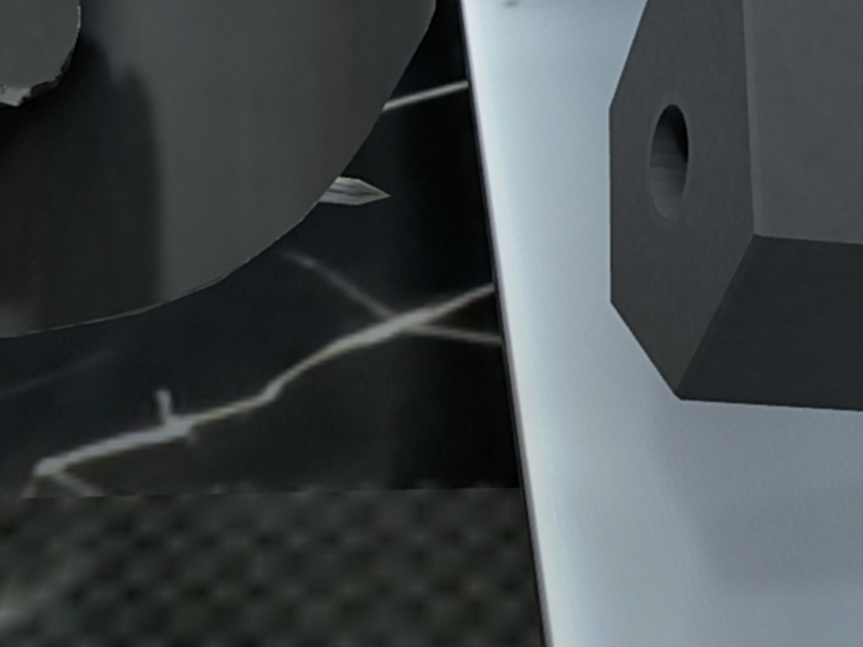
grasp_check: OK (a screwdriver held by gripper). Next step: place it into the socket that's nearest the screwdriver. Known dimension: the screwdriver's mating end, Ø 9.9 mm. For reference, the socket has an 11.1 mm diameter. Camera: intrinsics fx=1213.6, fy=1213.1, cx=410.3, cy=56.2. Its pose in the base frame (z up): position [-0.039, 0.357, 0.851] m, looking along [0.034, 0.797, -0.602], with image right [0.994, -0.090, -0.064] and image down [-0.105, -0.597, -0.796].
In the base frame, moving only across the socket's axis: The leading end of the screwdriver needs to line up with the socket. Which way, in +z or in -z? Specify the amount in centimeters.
+z, 0.66 cm

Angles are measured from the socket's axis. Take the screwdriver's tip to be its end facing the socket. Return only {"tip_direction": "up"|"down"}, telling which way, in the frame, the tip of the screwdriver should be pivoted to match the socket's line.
{"tip_direction": "up"}

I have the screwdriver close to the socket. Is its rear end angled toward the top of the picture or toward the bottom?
Top

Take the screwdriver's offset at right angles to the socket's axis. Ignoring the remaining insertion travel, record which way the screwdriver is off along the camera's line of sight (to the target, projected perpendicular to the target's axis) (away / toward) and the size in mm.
Away, 3.5 mm

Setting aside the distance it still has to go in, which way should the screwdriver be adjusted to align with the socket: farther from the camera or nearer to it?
Nearer

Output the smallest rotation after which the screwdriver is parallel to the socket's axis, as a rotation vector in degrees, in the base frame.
[0, -1, 1]

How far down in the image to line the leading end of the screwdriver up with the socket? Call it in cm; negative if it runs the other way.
-0.58

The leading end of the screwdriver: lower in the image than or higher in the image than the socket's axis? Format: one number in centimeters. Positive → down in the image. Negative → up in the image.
0.58

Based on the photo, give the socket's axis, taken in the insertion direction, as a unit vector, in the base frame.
[0.98, -0.05, -0.21]

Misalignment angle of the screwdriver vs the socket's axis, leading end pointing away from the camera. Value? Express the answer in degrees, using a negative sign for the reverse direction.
0

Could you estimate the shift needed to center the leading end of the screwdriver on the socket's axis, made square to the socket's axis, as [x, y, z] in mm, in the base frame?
[1.5, 1.2, 6.6]
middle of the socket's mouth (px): (668, 159)
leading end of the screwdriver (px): (390, 195)
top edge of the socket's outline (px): (671, 103)
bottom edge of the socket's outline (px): (664, 216)
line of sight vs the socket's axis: 71°
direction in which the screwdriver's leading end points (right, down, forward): [0.99, 0.12, 0.12]
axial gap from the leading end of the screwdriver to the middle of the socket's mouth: 2.69 cm
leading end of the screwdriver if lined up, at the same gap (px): (399, 136)
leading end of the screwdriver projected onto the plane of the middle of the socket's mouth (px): (652, 217)
